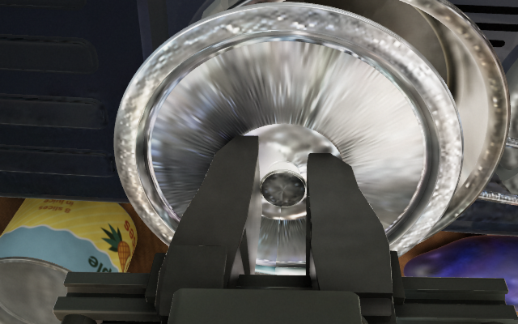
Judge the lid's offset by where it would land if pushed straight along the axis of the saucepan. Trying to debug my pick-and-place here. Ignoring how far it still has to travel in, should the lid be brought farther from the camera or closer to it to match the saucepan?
Closer
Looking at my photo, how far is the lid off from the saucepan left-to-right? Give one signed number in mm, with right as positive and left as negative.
-13.7 mm
